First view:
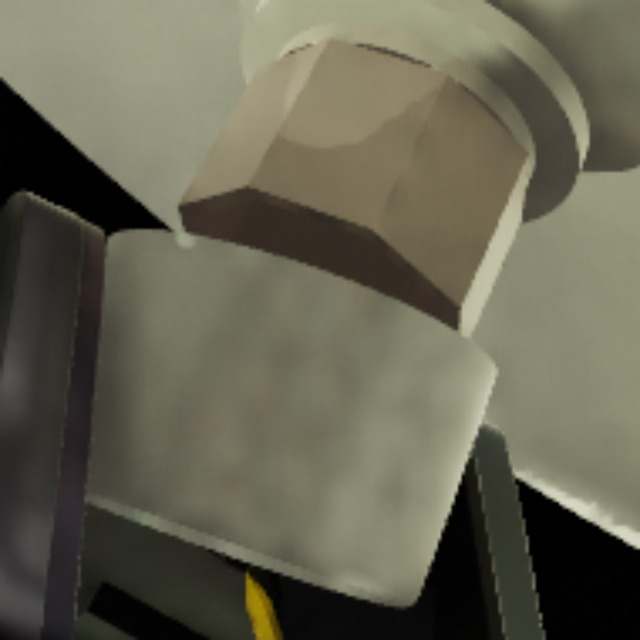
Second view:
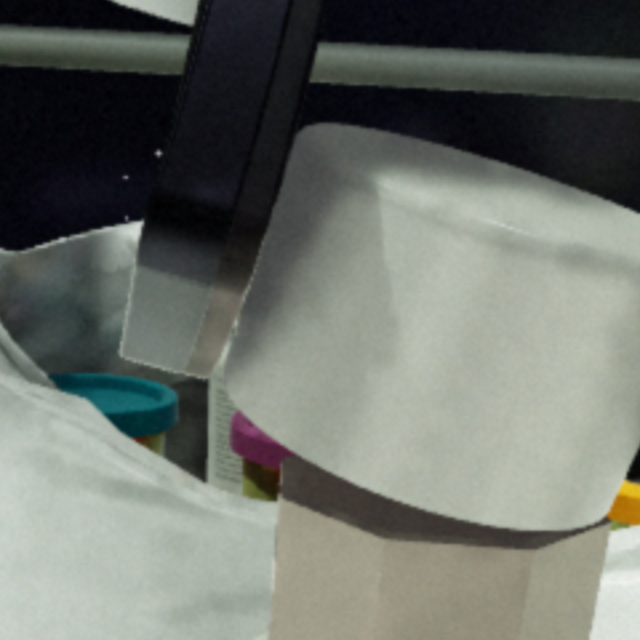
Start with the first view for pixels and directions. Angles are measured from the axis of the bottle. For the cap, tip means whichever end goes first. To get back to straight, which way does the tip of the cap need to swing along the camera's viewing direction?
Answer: Away from the camera
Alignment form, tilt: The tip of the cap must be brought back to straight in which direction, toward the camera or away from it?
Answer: The tip must be brought back 12° away from the camera.
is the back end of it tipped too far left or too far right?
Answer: right
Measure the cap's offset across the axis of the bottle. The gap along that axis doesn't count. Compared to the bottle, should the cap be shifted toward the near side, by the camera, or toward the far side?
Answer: Toward the far side, 2.8 mm.
